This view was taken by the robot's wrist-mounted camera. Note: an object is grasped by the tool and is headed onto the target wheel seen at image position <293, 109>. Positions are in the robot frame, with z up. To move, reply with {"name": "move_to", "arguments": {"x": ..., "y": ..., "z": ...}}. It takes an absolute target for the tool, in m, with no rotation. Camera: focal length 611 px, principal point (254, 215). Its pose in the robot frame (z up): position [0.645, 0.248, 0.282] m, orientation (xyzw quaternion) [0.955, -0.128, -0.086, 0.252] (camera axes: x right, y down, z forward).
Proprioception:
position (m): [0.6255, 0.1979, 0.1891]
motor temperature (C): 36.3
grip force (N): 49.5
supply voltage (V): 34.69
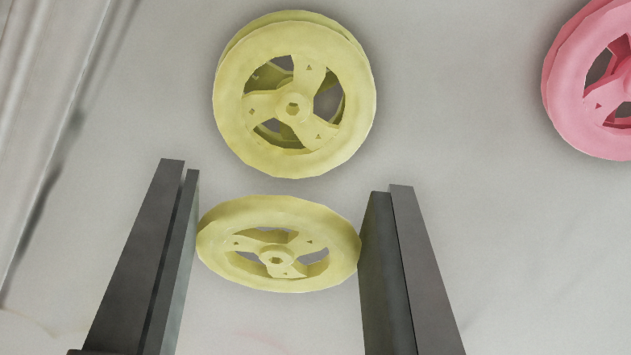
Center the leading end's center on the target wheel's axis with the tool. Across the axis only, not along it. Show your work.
Now at [0.6255, 0.1979, 0.1891]
Move by [0.0072, 0.0188, 0.0000]
x: 0.6255 + 0.0072 = 0.6327
y: 0.1979 + 0.0188 = 0.2167
z: 0.1891 + 0.0000 = 0.1891
So: {"name": "move_to", "arguments": {"x": 0.6327, "y": 0.2167, "z": 0.1891}}

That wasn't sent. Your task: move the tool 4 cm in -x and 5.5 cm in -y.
{"name": "move_to", "arguments": {"x": 0.5855, "y": 0.1429, "z": 0.1891}}
